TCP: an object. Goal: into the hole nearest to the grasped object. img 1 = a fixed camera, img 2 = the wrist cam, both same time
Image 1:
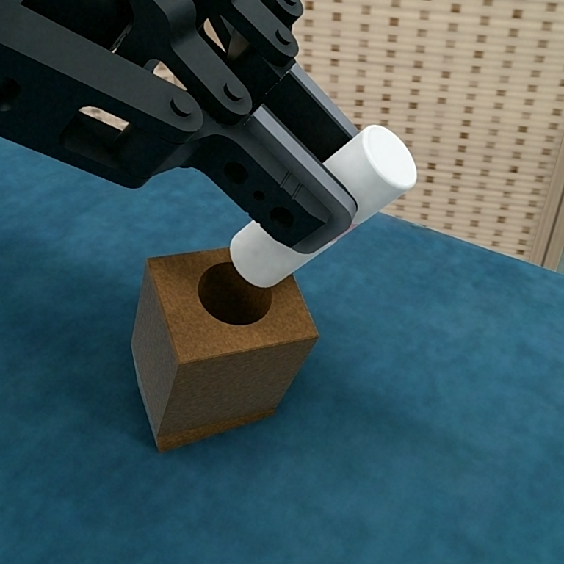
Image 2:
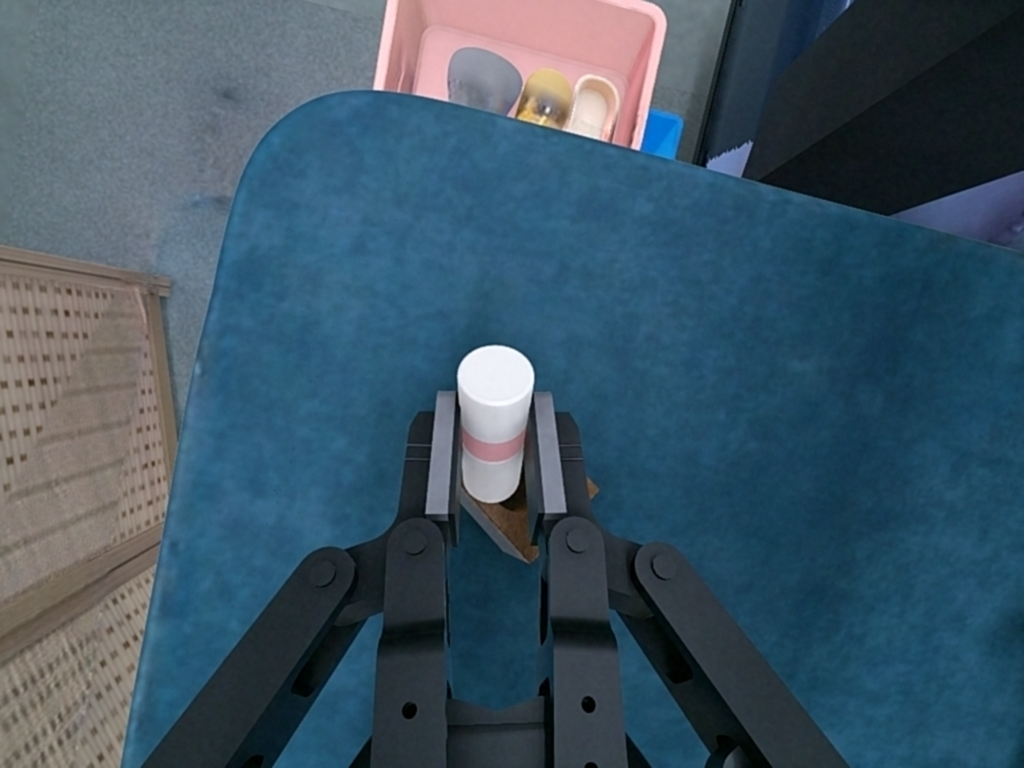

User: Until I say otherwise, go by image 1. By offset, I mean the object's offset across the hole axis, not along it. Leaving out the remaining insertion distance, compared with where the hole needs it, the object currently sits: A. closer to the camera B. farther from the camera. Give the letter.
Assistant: B
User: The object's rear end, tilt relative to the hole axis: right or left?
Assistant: right
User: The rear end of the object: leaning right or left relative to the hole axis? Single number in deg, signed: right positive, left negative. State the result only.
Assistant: 23
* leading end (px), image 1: (254, 260)
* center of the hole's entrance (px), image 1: (235, 292)
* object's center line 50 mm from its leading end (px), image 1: (365, 176)
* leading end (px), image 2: (491, 477)
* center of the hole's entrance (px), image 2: (520, 479)
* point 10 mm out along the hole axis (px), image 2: (526, 477)
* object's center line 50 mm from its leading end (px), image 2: (495, 395)
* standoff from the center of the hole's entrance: 0.43 cm
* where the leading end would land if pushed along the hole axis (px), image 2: (489, 478)
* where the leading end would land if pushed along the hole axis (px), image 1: (251, 267)
